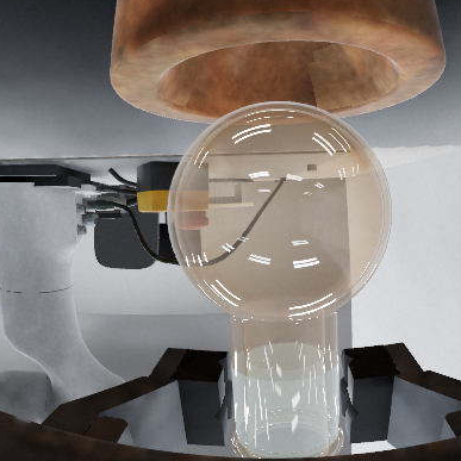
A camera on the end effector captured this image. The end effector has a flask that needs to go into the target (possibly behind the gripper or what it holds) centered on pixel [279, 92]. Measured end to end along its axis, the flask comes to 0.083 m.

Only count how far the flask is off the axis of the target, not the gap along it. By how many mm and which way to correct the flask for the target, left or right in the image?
1 mm right
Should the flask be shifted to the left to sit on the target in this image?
No
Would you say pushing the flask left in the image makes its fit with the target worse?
Yes
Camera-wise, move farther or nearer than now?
Farther
